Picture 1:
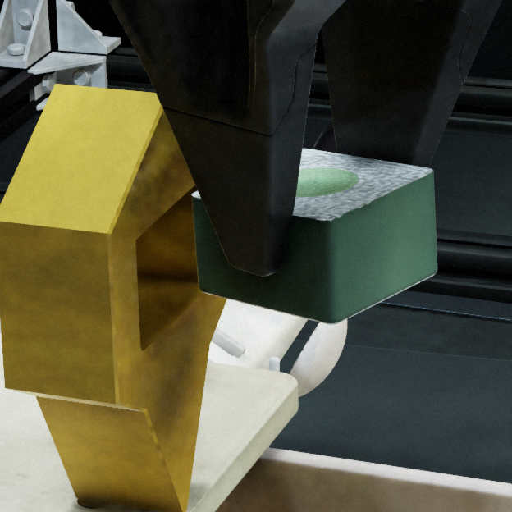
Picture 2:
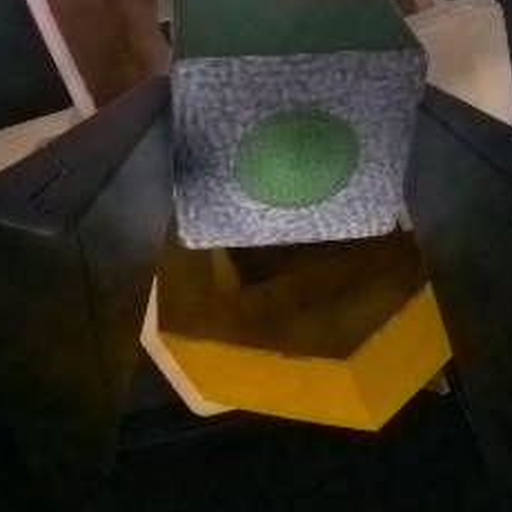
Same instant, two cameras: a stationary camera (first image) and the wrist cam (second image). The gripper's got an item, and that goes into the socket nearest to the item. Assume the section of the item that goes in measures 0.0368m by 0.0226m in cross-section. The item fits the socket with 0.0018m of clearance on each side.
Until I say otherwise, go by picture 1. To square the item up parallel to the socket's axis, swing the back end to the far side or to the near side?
far side
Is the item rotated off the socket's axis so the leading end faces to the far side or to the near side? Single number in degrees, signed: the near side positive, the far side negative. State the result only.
-18.4
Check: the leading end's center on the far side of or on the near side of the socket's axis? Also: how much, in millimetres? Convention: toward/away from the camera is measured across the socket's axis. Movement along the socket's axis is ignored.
near side, 2.4 mm
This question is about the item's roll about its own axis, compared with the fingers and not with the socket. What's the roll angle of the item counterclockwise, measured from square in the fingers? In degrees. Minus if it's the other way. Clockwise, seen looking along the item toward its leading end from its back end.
5.5
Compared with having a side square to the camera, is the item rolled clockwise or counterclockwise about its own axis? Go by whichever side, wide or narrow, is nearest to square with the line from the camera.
counterclockwise
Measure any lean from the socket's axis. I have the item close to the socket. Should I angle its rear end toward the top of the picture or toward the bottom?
Top
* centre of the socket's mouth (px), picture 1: (175, 262)
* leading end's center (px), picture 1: (246, 218)
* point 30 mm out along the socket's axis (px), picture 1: (307, 277)
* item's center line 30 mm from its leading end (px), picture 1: (360, 241)
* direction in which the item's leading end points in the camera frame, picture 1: [-0.73, -0.18, 0.66]
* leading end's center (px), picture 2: (280, 202)
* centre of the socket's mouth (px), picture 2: (304, 220)
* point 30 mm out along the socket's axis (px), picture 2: (259, 106)
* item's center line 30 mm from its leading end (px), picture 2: (288, 58)
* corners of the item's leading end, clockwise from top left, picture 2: (178, 169), (363, 158), (393, 235), (180, 251)
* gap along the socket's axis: 15.9 mm
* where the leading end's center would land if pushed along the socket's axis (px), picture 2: (304, 259)
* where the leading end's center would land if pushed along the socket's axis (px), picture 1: (176, 211)
